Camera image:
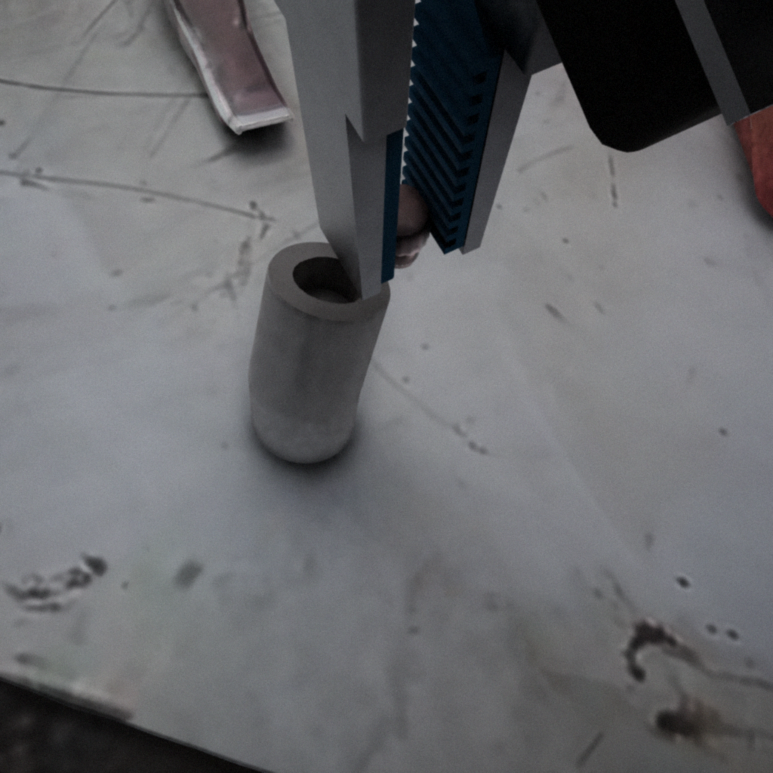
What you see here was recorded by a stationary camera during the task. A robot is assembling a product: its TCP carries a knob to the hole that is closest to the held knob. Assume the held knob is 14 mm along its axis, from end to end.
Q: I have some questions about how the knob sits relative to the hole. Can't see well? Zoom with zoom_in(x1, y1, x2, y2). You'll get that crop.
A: zoom_in(220, 130, 500, 410)
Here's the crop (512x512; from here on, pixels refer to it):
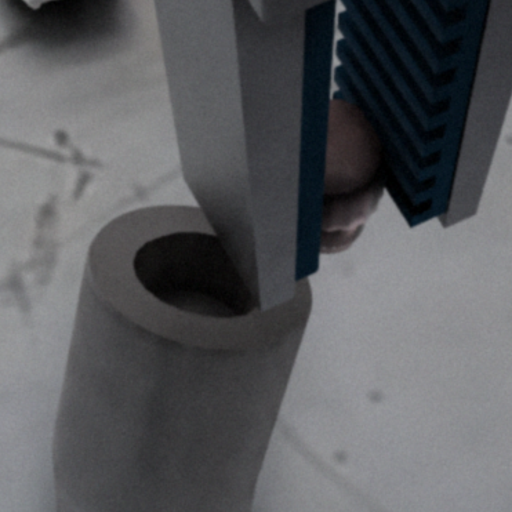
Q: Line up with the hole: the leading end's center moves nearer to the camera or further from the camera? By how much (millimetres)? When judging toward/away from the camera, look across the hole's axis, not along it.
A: further, 1.0 mm
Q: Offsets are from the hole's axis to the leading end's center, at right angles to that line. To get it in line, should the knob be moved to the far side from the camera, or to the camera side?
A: To the far side from the camera, 1.0 mm.
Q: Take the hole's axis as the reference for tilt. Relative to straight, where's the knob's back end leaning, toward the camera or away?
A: It's leaning toward the camera.
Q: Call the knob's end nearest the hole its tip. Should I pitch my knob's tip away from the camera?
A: No.
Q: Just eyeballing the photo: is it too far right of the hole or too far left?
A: It's too far right.
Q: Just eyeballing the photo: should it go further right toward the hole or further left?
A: It should go further left.
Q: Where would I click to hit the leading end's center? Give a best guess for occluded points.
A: x=324, y=224
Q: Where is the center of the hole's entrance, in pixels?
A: x=201, y=274
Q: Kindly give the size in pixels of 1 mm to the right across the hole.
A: 9.4
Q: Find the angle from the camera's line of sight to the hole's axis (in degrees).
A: 53 degrees
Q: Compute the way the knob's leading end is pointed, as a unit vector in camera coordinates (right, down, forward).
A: [-0.03, 0.38, 0.92]
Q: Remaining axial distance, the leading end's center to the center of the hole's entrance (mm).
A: 11.1 mm
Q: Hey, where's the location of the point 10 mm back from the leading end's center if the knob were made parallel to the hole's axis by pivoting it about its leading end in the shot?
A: x=350, y=143
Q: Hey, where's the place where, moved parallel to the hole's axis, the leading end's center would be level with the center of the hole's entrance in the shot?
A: x=299, y=308
